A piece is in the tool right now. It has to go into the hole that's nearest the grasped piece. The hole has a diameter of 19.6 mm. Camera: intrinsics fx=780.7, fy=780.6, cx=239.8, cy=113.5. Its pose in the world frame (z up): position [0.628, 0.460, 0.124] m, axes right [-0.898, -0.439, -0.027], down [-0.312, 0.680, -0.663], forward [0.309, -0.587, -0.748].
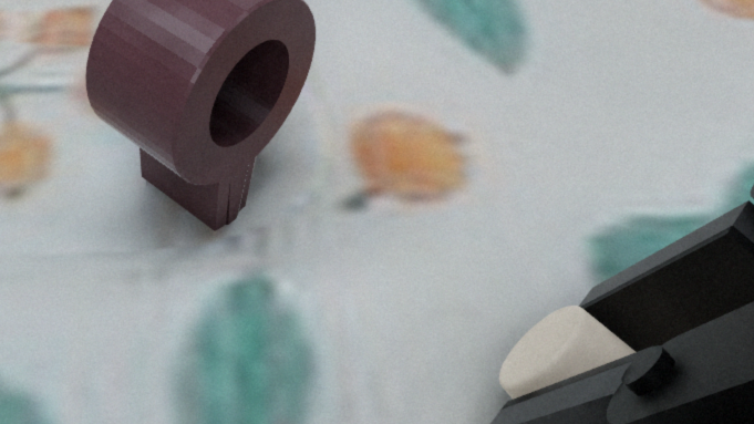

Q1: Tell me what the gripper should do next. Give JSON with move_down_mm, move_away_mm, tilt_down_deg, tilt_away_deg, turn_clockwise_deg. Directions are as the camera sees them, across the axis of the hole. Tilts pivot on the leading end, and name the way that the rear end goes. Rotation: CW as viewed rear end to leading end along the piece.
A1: {"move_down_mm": -8.2, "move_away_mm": -10.9, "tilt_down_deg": -12, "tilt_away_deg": -19, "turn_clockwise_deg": 0}

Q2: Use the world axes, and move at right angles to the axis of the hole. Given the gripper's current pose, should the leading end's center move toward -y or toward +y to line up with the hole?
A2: -y

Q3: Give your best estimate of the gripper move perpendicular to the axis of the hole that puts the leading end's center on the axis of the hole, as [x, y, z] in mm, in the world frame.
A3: [-0.3, -1.0, 13.5]

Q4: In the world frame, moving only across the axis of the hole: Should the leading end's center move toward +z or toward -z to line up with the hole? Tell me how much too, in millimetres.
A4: +z, 14 mm

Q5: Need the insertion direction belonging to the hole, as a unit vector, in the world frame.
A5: [0.96, -0.26, 0.00]
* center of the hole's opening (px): (250, 94)
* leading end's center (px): (538, 343)
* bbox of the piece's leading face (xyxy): [496, 303, 582, 386]
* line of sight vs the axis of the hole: 63°
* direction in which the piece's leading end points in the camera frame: [-0.70, -0.70, 0.14]
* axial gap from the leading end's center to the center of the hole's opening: 55 mm
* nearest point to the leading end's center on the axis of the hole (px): (569, 292)
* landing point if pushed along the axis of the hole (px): (248, 150)
